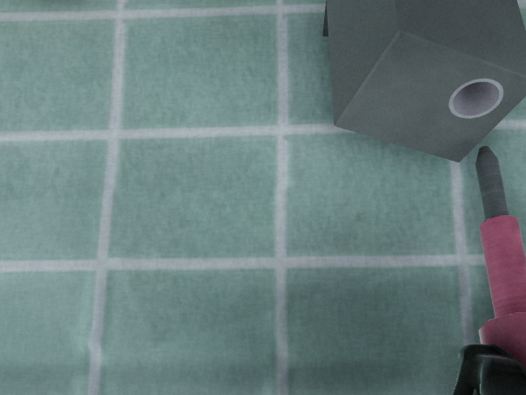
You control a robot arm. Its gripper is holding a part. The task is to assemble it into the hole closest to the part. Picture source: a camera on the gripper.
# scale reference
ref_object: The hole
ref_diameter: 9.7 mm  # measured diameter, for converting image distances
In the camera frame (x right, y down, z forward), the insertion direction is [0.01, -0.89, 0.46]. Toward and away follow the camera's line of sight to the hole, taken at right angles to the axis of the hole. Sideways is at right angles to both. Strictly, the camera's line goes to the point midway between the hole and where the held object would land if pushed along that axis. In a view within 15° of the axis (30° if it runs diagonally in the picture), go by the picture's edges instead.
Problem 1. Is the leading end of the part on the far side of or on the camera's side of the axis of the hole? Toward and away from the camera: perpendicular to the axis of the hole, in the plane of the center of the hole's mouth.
far side
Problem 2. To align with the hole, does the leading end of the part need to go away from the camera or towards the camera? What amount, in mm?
10.0 mm towards
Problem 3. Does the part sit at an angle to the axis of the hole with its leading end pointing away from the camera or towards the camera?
towards
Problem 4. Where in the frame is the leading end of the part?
(483,147)
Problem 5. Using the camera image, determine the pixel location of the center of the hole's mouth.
(475,99)
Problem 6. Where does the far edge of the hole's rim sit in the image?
(478,114)
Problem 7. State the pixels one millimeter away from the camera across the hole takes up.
3.3
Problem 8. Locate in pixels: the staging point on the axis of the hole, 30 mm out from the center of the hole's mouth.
(499,212)
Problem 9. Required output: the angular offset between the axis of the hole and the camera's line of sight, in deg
47
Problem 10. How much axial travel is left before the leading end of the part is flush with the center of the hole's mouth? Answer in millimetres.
5.4 mm
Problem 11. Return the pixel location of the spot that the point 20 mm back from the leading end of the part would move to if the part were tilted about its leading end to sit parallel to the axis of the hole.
(499,220)
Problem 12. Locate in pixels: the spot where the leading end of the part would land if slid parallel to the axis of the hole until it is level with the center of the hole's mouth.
(480,129)
